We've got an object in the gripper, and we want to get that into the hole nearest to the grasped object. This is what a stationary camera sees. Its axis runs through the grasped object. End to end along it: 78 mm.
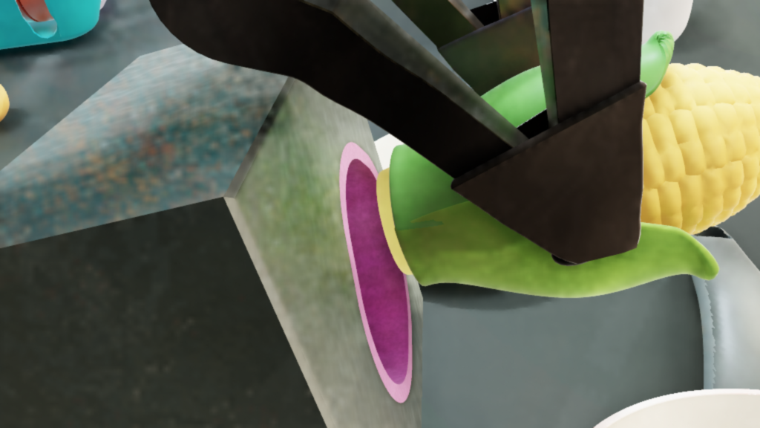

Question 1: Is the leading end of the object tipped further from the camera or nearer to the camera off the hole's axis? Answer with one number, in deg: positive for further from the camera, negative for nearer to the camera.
2
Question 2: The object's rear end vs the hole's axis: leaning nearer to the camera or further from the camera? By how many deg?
2° nearer
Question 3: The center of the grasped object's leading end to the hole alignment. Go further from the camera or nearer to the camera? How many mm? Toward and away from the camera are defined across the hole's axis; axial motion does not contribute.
5.5 mm nearer
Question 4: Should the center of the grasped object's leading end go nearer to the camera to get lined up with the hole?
Yes
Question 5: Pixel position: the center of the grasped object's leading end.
(392, 223)
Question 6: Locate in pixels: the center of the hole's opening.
(382, 267)
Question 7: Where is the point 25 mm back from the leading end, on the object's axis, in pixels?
(510, 193)
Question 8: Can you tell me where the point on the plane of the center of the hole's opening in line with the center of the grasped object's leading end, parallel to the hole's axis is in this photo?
(378, 226)
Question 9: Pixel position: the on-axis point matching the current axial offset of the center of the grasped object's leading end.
(396, 265)
